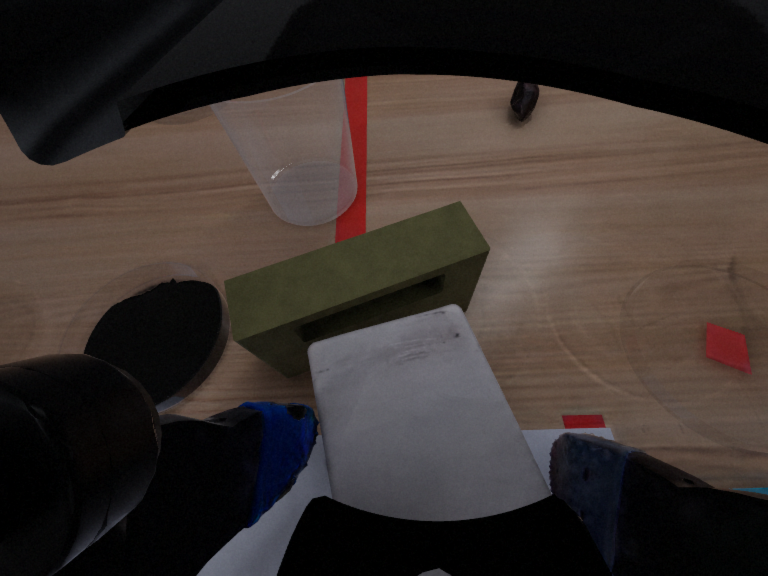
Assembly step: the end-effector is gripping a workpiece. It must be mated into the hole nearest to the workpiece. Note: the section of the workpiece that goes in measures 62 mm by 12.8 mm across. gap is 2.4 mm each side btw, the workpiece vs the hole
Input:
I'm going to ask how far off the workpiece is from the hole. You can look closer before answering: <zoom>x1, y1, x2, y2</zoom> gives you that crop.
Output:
<zoom>140, 156, 560, 576</zoom>
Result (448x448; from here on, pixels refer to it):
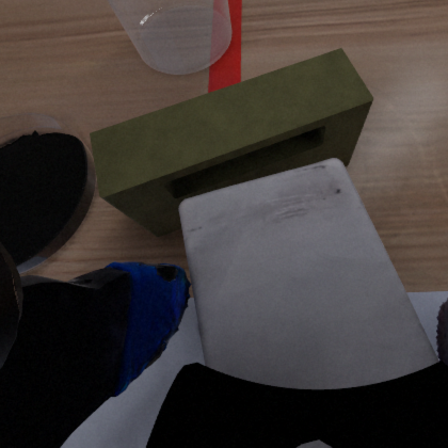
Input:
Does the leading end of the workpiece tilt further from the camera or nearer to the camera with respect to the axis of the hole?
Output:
Further
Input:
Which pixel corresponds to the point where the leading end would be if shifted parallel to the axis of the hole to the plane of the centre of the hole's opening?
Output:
[250, 156]
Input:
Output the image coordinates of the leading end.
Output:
[261, 183]
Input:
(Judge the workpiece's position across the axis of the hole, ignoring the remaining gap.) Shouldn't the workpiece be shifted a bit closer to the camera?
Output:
No
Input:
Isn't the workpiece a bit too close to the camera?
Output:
Yes
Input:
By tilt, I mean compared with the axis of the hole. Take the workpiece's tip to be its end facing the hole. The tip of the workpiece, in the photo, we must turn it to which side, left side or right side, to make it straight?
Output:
left
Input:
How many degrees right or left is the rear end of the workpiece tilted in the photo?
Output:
3° left.
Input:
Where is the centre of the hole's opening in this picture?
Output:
[248, 163]
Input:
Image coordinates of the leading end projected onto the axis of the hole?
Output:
[258, 188]
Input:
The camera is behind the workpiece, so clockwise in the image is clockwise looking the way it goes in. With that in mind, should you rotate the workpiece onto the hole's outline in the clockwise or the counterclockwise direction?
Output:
Rotate it in the counterclockwise direction.
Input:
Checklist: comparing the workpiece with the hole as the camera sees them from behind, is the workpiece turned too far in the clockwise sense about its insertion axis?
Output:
Yes
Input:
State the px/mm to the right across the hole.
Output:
2.5
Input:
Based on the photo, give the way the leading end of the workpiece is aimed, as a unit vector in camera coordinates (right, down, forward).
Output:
[-0.27, -0.79, 0.55]
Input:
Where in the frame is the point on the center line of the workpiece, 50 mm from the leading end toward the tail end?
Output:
[307, 325]
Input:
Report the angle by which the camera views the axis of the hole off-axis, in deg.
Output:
66°
